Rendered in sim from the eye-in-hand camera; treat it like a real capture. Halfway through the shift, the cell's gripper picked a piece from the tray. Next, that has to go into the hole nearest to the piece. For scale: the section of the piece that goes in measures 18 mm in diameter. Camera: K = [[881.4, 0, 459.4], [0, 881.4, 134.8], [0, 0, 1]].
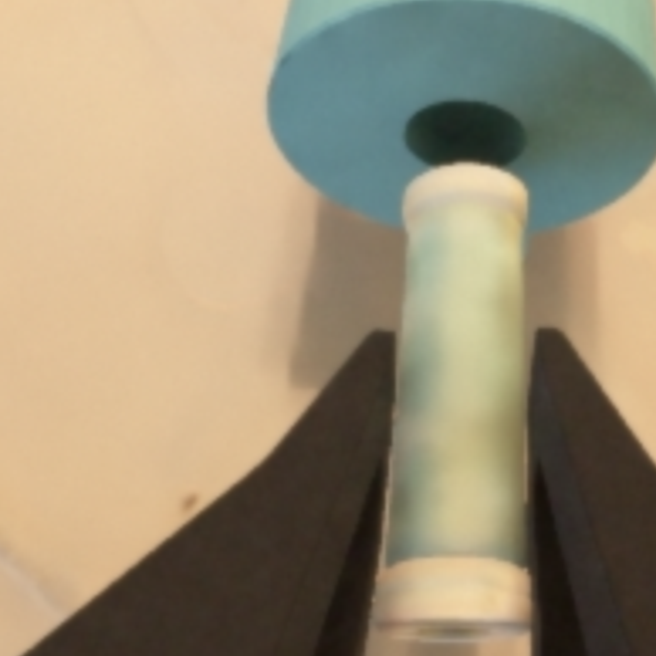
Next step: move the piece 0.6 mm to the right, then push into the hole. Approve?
No. That move goes the wrong way. Shift the piece 0.6 mm to the left. Then push it straight in.
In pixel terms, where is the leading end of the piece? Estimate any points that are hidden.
(465, 193)
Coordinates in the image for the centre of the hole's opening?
(465, 138)
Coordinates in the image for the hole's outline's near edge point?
(467, 99)
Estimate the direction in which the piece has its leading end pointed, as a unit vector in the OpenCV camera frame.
[0.03, -0.81, 0.58]
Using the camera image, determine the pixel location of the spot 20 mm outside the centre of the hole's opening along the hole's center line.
(458, 252)
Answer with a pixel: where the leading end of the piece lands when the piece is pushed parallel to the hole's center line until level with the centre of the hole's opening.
(469, 137)
